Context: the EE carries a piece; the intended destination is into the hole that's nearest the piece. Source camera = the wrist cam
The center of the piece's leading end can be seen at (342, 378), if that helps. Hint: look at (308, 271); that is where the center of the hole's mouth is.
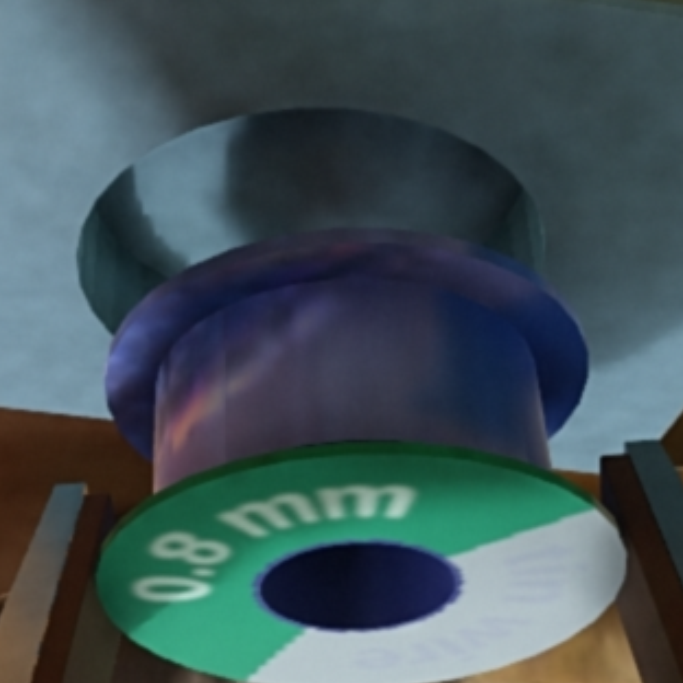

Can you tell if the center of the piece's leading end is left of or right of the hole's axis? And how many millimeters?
Right, 3.6 mm

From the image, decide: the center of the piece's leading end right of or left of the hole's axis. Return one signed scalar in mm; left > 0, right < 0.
-3.6

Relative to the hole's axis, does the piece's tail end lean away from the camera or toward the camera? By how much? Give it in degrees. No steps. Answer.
Away, 0.4 deg
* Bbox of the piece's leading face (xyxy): [107, 228, 585, 495]
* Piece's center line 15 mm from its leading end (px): (350, 489)
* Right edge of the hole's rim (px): (544, 260)
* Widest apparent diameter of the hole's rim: 469 px
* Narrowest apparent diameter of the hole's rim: 289 px
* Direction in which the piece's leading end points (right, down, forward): [0.01, -0.80, 0.60]
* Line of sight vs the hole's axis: 51.9 deg
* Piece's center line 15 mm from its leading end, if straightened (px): (348, 489)
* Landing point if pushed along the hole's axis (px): (336, 265)
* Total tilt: 0.9 deg
